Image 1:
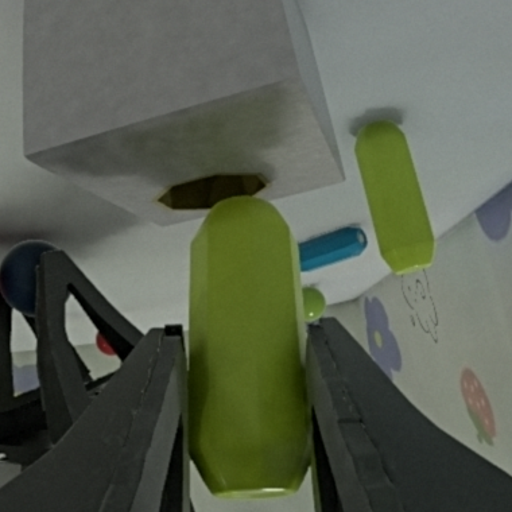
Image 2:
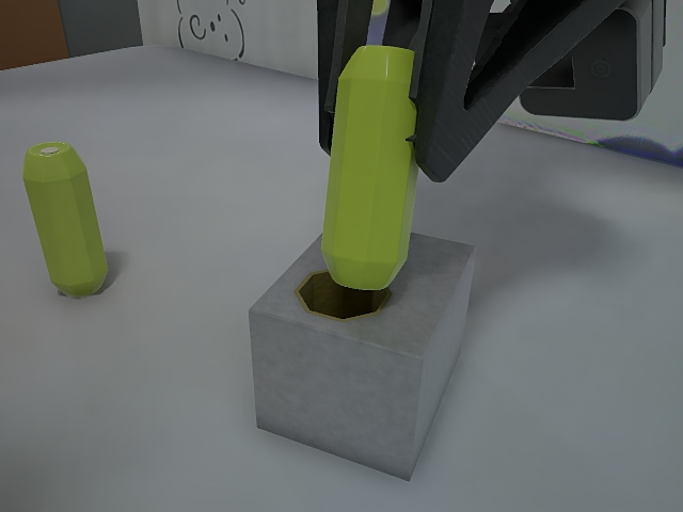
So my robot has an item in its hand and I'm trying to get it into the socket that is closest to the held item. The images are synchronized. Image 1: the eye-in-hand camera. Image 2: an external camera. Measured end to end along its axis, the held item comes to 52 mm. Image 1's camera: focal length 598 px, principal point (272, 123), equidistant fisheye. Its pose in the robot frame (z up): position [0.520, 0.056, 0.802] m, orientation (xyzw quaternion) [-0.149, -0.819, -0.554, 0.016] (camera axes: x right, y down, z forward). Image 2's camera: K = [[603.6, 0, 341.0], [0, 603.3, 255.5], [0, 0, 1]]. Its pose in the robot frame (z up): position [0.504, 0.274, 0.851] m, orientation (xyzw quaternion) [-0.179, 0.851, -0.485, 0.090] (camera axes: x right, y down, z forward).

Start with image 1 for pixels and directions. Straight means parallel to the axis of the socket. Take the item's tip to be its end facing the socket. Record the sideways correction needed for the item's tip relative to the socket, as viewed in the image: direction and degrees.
Left, 8°

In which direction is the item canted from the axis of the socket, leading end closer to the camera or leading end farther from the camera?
farther

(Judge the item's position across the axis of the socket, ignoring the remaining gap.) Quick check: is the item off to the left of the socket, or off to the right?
It's off to the right.

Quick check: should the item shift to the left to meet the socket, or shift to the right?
It should shift to the left.
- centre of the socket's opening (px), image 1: (212, 193)
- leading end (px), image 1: (243, 214)
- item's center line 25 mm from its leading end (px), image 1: (247, 336)
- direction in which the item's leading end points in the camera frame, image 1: [-0.05, -0.74, 0.67]
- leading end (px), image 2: (360, 282)
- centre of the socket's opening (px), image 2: (343, 292)
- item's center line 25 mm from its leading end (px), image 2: (373, 175)
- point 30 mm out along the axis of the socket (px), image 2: (345, 178)
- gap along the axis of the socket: 5.1 mm
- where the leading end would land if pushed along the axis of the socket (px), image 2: (359, 300)
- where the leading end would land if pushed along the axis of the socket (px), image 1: (239, 189)

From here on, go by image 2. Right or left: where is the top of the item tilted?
right

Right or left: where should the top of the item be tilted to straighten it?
left
